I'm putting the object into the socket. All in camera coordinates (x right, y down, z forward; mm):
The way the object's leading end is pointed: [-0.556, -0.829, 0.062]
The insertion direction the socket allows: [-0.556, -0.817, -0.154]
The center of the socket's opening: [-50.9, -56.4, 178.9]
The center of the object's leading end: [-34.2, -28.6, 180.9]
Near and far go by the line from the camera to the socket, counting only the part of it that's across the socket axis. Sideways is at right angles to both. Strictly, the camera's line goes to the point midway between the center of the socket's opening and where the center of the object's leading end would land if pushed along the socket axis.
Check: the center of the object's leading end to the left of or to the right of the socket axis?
Left
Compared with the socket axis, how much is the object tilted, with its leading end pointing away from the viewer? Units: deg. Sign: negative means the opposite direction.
12.4
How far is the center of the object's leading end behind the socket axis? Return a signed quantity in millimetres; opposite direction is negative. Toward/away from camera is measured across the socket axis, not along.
-2.8
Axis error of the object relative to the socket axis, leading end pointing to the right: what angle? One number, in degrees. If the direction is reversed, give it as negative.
1.1
